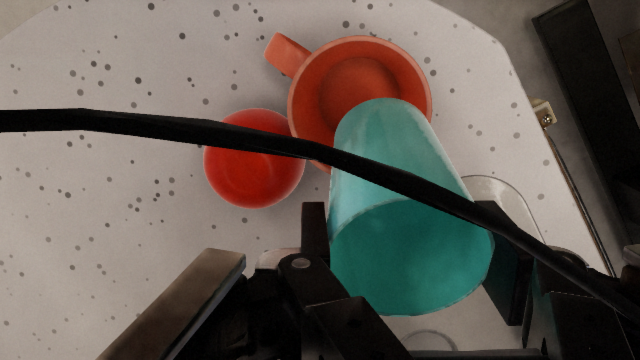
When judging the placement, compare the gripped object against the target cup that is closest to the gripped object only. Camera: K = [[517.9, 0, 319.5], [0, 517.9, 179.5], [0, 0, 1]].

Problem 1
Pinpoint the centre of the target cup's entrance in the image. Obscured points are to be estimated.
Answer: (358,110)

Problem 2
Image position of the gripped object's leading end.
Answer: (382,139)

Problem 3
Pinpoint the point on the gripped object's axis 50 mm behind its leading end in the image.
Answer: (400,226)

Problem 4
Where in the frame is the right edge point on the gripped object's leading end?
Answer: (430,137)

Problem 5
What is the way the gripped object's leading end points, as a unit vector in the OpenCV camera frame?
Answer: [-0.02, -0.60, 0.80]

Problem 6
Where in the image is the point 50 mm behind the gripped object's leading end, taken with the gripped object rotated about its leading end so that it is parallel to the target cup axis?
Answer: (387,169)

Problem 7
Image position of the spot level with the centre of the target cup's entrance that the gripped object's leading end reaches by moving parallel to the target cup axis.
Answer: (381,134)

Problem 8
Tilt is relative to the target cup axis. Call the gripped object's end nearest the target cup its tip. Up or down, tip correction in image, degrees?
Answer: Down 22°

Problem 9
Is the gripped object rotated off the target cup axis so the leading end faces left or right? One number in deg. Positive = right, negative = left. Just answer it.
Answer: -5

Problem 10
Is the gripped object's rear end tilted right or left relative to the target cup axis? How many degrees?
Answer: right, 5°

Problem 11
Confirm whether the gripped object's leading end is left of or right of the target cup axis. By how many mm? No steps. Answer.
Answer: right, 9.2 mm

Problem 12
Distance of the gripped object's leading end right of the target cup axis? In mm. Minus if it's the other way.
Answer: +9.2

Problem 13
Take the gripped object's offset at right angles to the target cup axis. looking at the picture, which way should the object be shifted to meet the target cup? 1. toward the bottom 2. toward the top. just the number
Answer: 2
